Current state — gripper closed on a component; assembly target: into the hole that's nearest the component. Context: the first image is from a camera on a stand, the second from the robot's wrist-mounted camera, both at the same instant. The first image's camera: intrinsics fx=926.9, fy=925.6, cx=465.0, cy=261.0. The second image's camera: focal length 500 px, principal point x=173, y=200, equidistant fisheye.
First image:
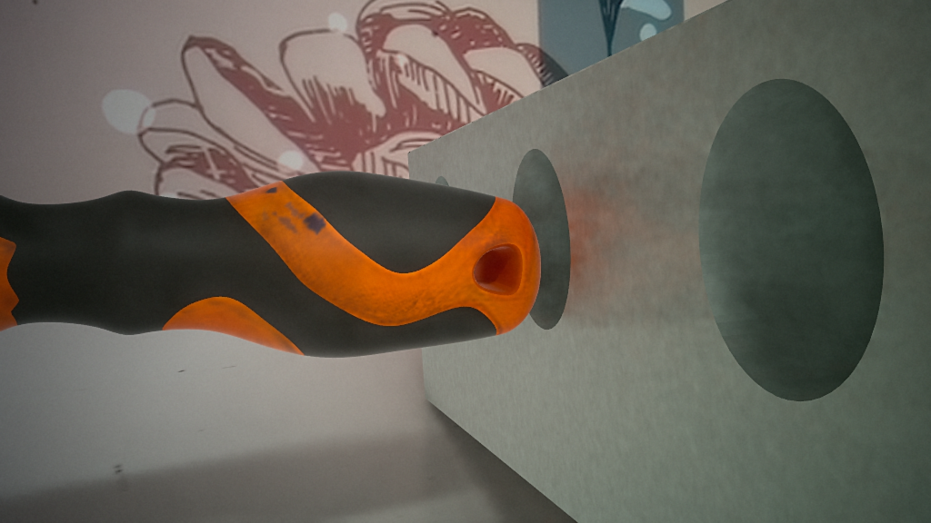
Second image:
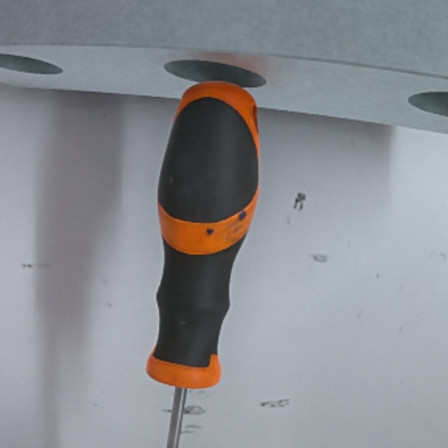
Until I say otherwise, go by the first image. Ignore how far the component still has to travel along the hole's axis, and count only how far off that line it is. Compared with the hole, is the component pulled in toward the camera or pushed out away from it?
Pulled in
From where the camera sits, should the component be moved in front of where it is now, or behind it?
behind
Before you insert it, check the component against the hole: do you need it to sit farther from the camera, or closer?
Farther
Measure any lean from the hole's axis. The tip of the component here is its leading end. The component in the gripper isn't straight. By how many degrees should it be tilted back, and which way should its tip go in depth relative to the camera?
3°, tip toward the camera
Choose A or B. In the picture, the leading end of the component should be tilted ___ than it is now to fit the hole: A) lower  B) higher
B
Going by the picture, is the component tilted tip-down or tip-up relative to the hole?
tip-down
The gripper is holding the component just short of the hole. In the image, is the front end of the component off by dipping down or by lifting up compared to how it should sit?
down
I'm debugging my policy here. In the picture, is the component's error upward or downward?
Downward
